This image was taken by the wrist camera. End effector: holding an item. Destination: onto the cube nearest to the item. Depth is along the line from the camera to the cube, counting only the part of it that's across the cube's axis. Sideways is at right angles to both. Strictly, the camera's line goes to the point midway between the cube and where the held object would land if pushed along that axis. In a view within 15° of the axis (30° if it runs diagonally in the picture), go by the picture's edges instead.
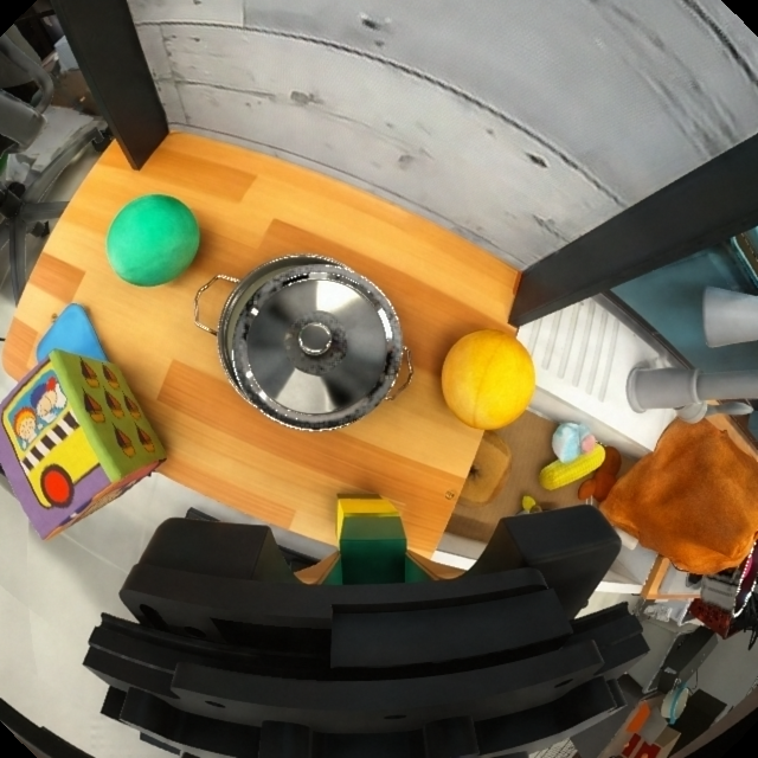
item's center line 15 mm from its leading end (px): (372, 554)
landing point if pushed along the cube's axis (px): (370, 538)
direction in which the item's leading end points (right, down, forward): [-0.04, 0.02, 1.00]
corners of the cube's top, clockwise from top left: (343, 512), (400, 512), (396, 562), (341, 564)

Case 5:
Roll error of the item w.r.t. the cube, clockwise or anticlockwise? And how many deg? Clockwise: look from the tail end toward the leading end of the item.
anticlockwise, 3°

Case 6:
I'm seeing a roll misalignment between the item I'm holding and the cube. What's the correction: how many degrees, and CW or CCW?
3° CW
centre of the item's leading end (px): (372, 541)
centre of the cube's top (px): (370, 539)
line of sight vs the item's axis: 25°

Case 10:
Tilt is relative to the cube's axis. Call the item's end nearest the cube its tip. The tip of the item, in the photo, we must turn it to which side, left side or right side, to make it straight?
left

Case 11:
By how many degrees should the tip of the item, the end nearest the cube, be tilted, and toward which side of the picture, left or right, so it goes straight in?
9° to the left
